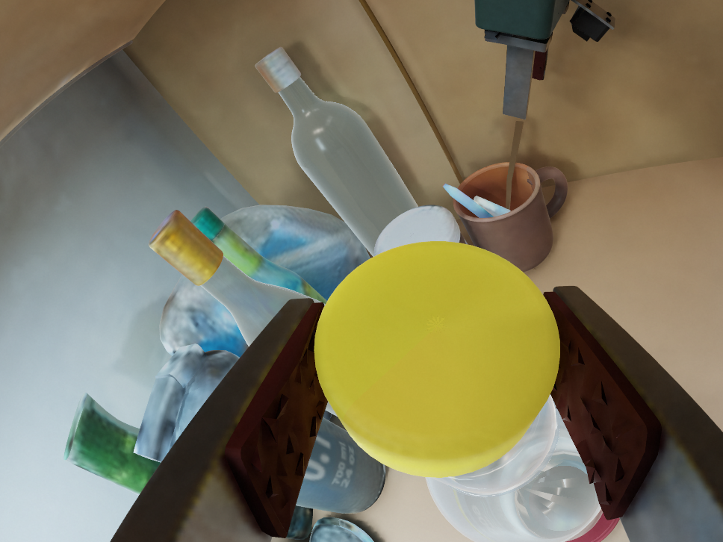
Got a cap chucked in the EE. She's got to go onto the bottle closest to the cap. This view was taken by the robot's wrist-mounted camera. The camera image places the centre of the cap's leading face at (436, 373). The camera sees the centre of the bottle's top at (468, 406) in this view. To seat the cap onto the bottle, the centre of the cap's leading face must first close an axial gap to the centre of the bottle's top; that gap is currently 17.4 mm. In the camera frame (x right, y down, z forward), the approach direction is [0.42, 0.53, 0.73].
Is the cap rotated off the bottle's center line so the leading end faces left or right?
Left
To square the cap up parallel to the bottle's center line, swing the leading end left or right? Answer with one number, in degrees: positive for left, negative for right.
-24
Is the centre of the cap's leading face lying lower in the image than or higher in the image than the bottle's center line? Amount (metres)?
0.001 m higher
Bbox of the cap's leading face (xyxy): [333, 289, 539, 478]
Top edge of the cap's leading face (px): (435, 289)
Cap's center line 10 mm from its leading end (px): (437, 348)
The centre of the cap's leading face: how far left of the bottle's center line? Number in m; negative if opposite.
0.000
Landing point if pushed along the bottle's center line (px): (466, 403)
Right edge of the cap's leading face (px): (539, 369)
